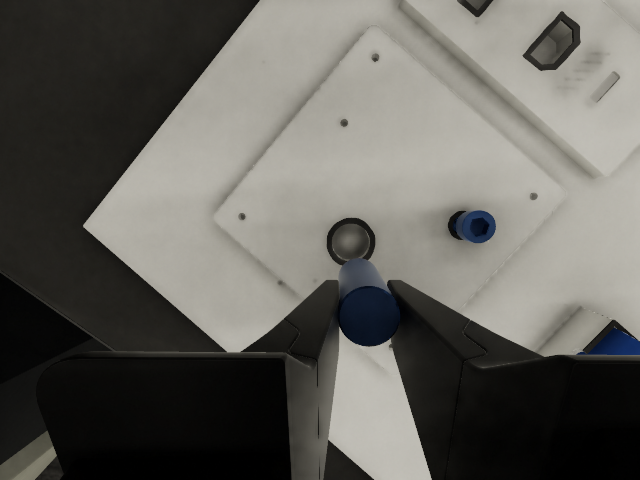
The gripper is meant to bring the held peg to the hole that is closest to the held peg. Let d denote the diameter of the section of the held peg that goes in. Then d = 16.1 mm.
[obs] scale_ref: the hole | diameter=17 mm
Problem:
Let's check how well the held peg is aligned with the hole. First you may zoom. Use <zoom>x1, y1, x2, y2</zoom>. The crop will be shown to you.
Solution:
<zoom>290, 150, 460, 320</zoom>
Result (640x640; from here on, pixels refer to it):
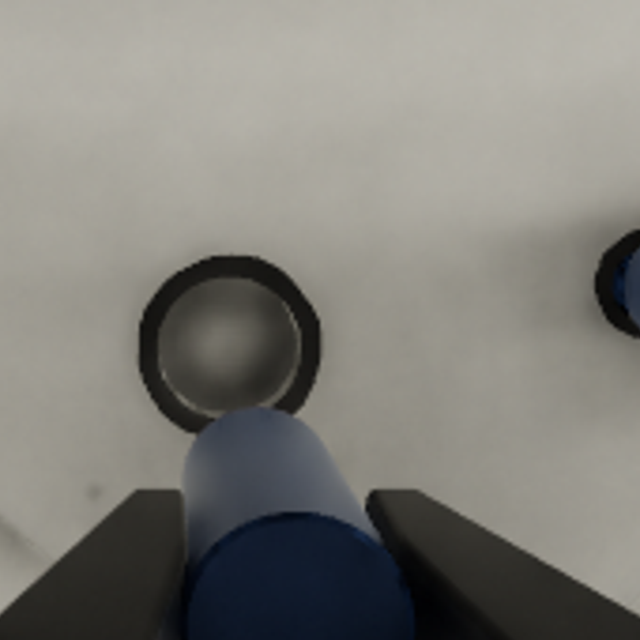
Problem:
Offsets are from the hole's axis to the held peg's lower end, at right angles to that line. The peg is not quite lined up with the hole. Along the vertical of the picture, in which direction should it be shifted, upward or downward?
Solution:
Upward
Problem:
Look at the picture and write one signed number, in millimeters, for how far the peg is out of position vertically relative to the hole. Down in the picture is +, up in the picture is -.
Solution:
+12.5 mm
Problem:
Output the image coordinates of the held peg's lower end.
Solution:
[257, 481]
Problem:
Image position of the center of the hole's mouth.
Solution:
[229, 349]
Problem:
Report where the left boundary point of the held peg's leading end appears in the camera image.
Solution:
[181, 480]
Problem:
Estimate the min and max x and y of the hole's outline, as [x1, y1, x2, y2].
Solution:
[157, 277, 301, 421]
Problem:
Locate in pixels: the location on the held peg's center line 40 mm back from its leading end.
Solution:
[285, 585]
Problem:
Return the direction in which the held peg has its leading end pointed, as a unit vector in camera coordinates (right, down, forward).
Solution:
[0.06, -0.09, 0.99]
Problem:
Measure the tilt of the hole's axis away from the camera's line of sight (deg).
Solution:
5°
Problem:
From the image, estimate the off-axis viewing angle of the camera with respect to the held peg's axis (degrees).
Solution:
12°
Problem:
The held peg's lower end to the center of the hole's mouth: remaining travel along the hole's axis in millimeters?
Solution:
Hard to tell from nearly end-on: roughly 14 to 30 mm. A look from the side would settle it.
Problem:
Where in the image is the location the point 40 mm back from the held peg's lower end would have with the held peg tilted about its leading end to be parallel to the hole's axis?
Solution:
[286, 577]
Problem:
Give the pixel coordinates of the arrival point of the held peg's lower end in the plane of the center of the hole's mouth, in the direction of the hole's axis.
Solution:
[249, 454]
